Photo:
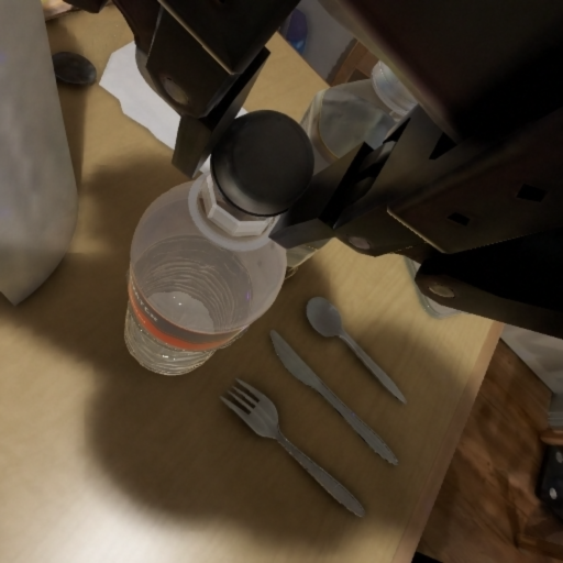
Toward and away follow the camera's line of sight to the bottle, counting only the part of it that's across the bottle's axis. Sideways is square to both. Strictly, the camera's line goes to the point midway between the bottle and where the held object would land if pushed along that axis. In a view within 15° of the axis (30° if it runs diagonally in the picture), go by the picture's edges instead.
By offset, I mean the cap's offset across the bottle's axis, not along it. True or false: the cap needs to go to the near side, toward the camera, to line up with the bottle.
True

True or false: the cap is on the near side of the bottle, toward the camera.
False

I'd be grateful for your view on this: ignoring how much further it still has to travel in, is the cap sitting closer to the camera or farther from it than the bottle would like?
farther

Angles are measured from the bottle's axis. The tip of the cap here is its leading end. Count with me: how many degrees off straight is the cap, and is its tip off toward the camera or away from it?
23 degrees, away from the camera.

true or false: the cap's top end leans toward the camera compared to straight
true
